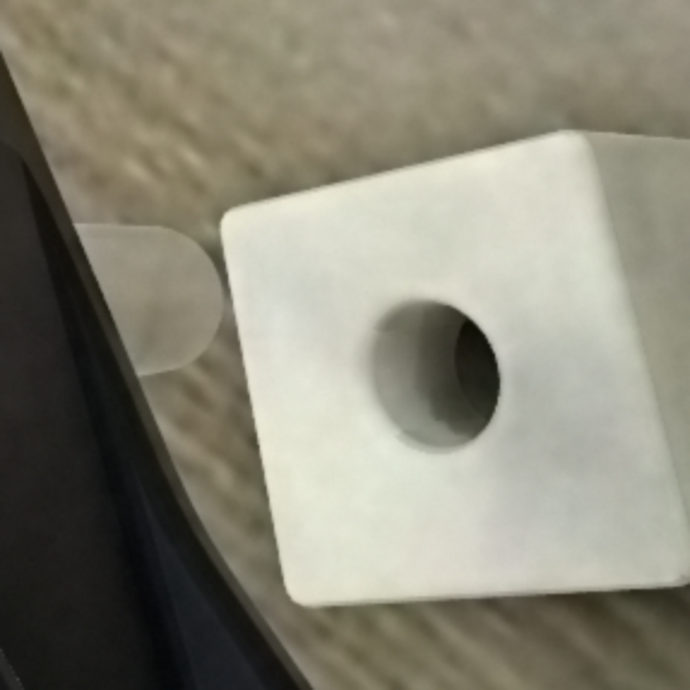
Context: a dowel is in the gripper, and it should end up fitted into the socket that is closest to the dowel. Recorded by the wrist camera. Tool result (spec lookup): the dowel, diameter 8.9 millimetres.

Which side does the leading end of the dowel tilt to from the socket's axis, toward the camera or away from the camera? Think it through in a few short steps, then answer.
Leading end at [156, 298]
10 mm back along its center line: [104, 301]
If it were straight, that would be at [60, 303]
The difference has a component of 39.5 px toward the camera
At about 13.56 px/mm, that's 39.5 / 13.56 = 2.9 mm
Its back end leans asin(2.9 / 10) = 17° that way, so its leading end points away from the camera
Answer: away

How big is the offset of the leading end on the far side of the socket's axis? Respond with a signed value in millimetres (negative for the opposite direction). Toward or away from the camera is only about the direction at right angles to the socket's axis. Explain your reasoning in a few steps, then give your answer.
Leading end at [156, 298], socket at [427, 375]
Gap along the axis ≈ 23.1 mm
Pushed straight in, it lands at [339, 288]
Its miss has a component of 74.6 px away from the camera
Scale that way ≈ 12.64 px/mm
Offset = 74.6 / 12.64 = 5.9 mm
Answer: 5.9

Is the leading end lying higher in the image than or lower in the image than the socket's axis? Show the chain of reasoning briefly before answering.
Leading end at [156, 298], socket at [427, 375]
Gap along the axis ≈ 23.1 mm
Pushed straight in, it lands at [339, 288]
Its miss has a component of 94.7 px up in the image
Scale that way ≈ 14.74 px/mm
Offset = 94.7 / 14.74 = 6.4 mm
Answer: higher

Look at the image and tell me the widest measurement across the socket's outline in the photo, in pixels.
156 px

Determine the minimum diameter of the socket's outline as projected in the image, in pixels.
132 px

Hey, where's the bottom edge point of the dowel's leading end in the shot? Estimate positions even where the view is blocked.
[165, 371]

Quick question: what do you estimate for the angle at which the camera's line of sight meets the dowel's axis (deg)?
18°

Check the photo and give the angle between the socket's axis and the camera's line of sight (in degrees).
27°
